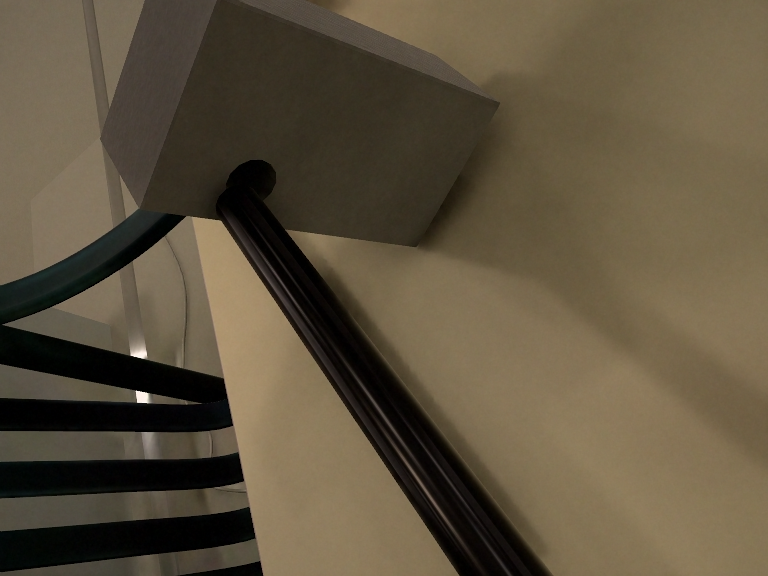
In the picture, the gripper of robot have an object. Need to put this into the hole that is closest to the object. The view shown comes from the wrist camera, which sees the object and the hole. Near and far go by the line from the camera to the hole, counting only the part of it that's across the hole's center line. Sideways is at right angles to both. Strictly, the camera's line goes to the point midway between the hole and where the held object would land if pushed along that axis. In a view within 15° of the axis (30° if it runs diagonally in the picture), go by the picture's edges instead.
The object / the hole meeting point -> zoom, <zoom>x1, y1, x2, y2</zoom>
<zoom>150, 160, 330, 340</zoom>
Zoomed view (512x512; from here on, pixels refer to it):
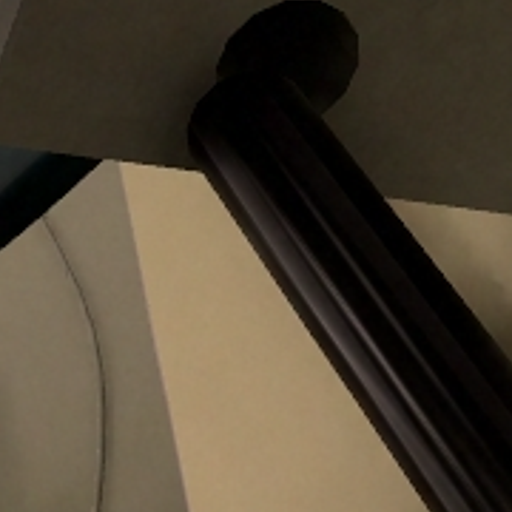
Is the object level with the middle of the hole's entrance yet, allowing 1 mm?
Yes
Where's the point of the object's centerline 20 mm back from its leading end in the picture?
(334, 245)
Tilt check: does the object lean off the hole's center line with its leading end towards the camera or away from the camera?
Away
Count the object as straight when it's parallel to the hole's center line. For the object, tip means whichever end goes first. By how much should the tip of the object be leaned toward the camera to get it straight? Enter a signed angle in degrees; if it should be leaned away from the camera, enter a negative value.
4°
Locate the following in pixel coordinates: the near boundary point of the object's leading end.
(215, 83)
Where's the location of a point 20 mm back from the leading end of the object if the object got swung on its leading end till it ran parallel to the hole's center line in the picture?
(342, 256)
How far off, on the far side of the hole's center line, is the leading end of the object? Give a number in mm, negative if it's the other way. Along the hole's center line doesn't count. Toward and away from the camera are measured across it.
2.2
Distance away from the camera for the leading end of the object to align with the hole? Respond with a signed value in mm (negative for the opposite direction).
-2.2
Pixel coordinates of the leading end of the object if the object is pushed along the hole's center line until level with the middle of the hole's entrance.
(244, 121)
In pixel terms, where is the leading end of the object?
(248, 126)
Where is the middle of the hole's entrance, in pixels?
(288, 66)
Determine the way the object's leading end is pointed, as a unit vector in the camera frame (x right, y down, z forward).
[-0.50, -0.57, 0.65]
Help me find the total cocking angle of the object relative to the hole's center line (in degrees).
4
